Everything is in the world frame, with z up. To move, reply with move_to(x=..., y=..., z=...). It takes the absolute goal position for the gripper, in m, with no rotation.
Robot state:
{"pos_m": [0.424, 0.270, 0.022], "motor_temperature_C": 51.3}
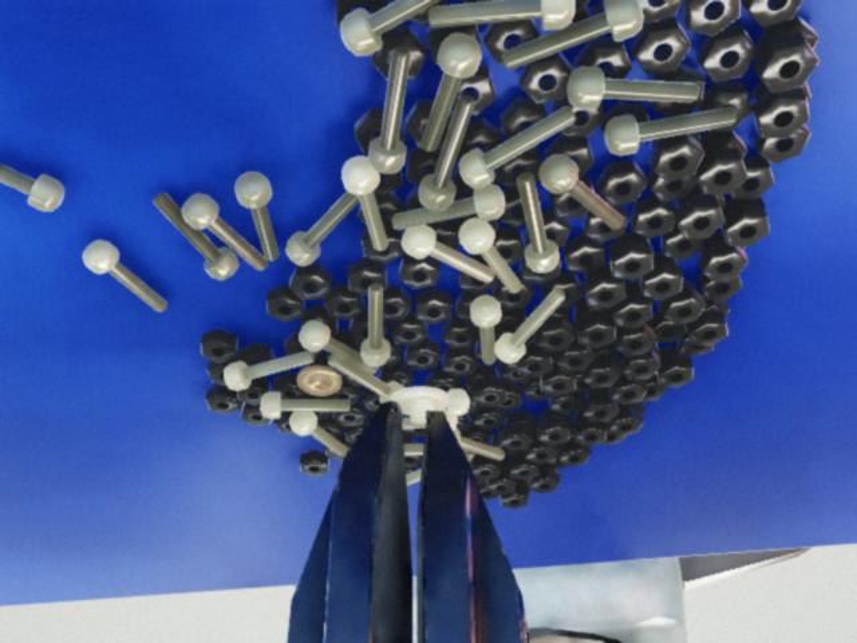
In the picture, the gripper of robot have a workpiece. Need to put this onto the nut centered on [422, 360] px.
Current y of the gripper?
0.270
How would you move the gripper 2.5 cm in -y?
move_to(x=0.424, y=0.245, z=0.022)
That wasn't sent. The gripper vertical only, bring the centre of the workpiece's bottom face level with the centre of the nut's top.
move_to(x=0.424, y=0.270, z=0.008)
